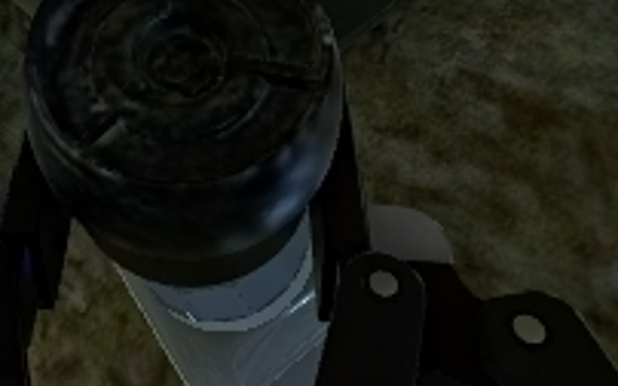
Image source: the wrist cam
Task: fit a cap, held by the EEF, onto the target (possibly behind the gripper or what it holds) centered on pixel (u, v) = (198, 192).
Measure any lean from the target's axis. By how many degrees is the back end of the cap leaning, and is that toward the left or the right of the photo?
13°, toward the right.

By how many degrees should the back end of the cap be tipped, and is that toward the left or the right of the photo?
13°, toward the left.

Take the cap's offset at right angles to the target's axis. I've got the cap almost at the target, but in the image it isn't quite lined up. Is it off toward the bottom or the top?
bottom

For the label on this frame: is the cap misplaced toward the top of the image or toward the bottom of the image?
Bottom

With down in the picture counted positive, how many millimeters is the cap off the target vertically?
3 mm

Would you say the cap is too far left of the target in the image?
No

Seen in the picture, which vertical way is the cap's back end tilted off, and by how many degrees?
Up, 2°
